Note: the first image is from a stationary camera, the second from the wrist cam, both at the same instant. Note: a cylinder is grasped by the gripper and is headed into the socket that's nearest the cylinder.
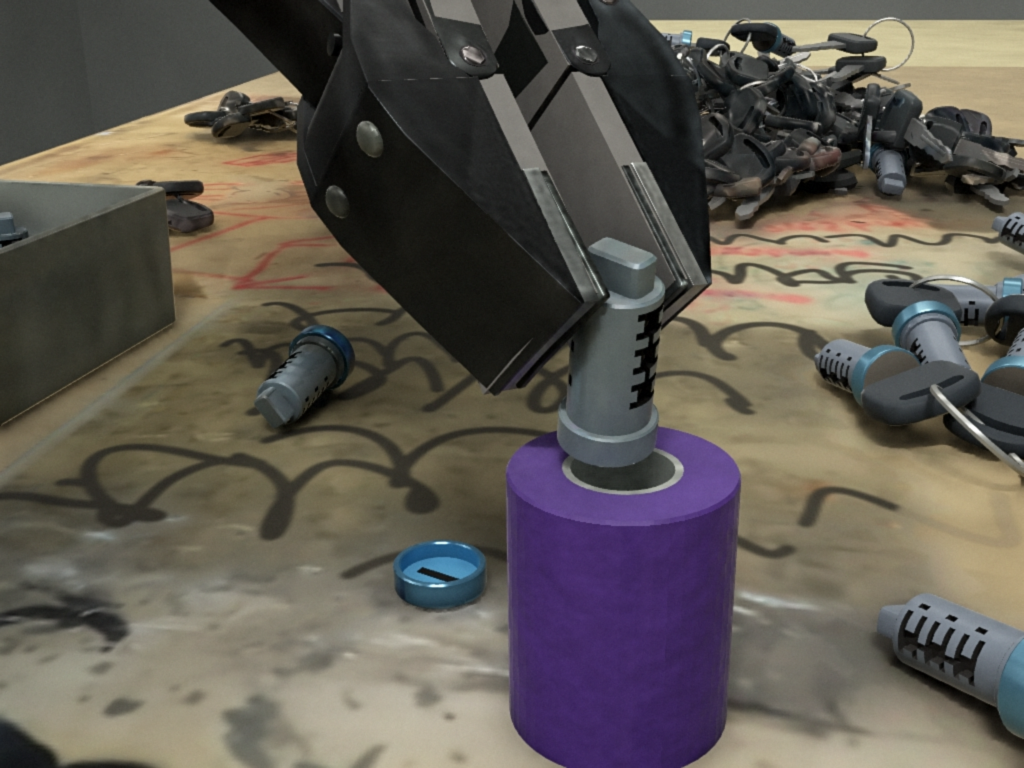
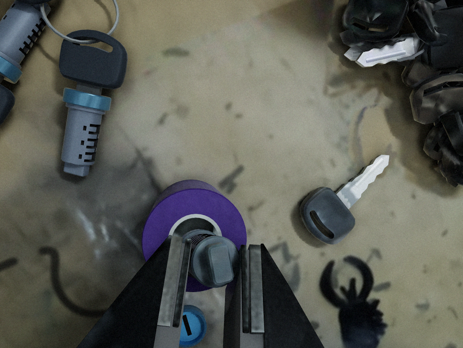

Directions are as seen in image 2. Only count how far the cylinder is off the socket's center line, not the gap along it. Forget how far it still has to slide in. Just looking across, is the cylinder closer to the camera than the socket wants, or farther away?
farther away
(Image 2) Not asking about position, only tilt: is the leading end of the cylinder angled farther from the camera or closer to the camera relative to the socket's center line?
Farther
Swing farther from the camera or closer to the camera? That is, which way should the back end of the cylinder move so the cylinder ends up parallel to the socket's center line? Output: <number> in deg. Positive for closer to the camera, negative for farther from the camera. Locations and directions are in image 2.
-9
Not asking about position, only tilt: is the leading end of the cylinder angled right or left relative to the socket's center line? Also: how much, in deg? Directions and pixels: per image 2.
9° left
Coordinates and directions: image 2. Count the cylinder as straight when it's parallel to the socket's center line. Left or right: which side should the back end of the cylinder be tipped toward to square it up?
Left
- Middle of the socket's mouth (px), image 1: (622, 467)
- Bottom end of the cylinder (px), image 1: (606, 438)
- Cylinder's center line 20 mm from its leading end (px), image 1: (616, 321)
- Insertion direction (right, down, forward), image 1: [0.01, 0.93, 0.36]
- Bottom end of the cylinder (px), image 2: (198, 252)
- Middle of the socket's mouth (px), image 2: (195, 241)
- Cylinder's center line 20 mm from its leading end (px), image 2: (211, 259)
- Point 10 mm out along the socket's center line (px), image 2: (197, 249)
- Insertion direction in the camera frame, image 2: [-0.15, -0.05, 0.99]
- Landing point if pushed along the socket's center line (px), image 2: (197, 249)
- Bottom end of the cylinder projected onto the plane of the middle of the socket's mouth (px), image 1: (605, 463)
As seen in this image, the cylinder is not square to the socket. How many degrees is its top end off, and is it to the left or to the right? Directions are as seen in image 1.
3 degrees, to the right
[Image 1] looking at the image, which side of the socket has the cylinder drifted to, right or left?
left
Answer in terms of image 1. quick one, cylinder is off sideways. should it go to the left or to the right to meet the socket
to the right
